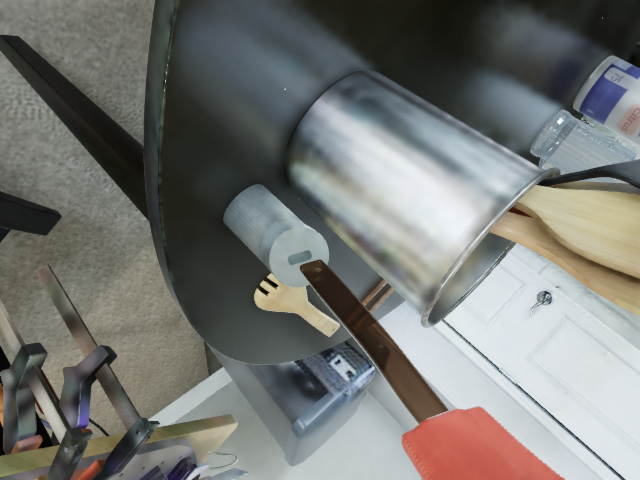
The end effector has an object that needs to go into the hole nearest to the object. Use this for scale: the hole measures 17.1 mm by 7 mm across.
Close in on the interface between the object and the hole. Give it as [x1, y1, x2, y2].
[270, 220, 370, 320]
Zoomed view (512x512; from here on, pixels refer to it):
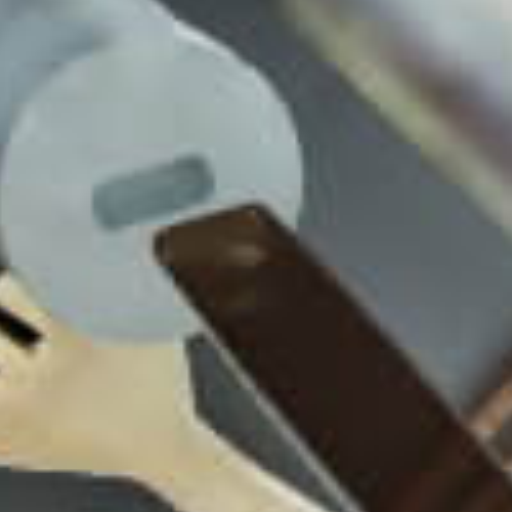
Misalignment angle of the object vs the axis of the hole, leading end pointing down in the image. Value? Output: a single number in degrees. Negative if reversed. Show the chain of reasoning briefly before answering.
Leading end at (207, 230)
50 mm back along its center line: (325, 367)
If it were straight, that would be at (343, 347)
The difference has a component of 17.7 px down in the image
At about 8.79 px/mm, that's 17.7 / 8.79 = 2.0 mm
Its tail end leans asin(2.0 / 50) = 2° that way, so its leading end points up in the image
So: -2
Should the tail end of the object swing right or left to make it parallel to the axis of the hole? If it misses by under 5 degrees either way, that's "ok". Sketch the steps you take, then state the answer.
Leading end at (207, 230)
50 mm back along its center line: (325, 367)
If it were straight, that would be at (343, 347)
The difference has a component of 17.6 px left
At about 8.71 px/mm, that's 17.6 / 8.71 = 2.0 mm
Its tail end leans asin(2.0 / 50) = 2° that way, so its leading end points right
So: ok
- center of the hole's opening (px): (152, 192)
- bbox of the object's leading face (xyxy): [149, 199, 265, 263]
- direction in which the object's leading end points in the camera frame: [-0.27, -0.25, 0.93]
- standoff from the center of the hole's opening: 11.6 mm
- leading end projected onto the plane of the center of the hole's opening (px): (181, 208)
